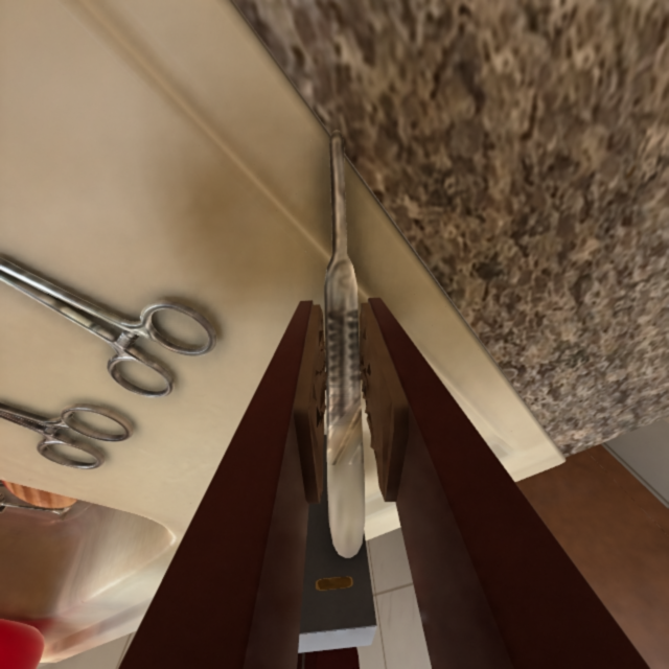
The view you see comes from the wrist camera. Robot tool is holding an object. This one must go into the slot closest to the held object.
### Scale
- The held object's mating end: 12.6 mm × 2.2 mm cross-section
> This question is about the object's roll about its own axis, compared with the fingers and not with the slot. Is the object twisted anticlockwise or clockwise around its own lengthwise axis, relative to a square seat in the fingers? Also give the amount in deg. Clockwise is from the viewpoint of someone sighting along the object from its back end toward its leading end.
anticlockwise, 1°
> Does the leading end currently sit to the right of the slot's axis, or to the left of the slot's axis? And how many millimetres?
right, 5.9 mm
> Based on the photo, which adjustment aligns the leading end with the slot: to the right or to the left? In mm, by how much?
left, 5.9 mm
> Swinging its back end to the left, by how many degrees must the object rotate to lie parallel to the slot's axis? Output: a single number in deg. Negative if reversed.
1
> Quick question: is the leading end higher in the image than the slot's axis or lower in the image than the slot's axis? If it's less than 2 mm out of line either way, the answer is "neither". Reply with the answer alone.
higher
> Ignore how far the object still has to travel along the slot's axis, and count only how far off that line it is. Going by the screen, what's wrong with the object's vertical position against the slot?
It's high
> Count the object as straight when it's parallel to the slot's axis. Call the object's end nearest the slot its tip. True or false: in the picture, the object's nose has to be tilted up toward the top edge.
True
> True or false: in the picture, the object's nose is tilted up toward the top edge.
False
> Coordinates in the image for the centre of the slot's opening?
[334, 583]
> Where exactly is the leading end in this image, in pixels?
[347, 556]
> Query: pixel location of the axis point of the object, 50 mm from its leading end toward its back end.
[344, 435]
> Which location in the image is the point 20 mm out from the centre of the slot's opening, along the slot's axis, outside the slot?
[331, 568]
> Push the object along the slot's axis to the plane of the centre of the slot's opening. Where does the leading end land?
[348, 571]
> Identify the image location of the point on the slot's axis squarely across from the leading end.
[331, 569]
